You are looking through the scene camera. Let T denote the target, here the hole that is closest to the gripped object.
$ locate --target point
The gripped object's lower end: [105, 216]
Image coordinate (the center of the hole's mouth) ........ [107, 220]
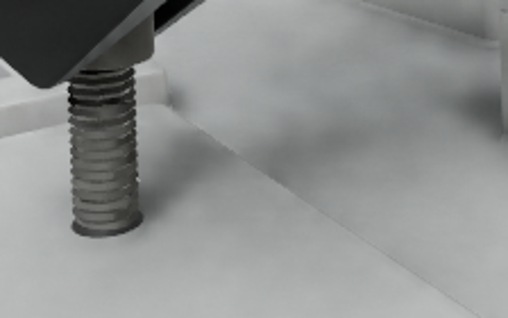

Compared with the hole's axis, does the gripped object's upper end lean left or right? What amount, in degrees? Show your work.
Leading end at [105, 216]
20 mm back along its center line: [100, 57]
If it were straight, that would be at [84, 59]
The difference has a component of 15.4 px right
At about 8.52 px/mm, that's 15.4 / 8.52 = 1.8 mm
Its upper end leans asin(1.8 / 20) = 5° that way, so its leading end points left
Final answer: Right, 5°
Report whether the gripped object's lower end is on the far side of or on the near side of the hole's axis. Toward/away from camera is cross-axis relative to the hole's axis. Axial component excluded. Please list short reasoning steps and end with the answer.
Leading end at [105, 216], hole at [107, 220]
Gap along the axis ≈ 1.5 mm
Pushed straight in, it lands at [107, 227]
Its miss has a component of 6.7 px to the near side
Scale that way ≈ 3.36 px/mm
Offset = 6.7 / 3.36 = 2.0 mm
Final answer: Near side
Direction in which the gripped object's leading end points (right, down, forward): [0.03, 0.97, 0.25]
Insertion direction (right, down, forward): [0.12, 0.96, 0.25]
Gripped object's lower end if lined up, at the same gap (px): [105, 209]
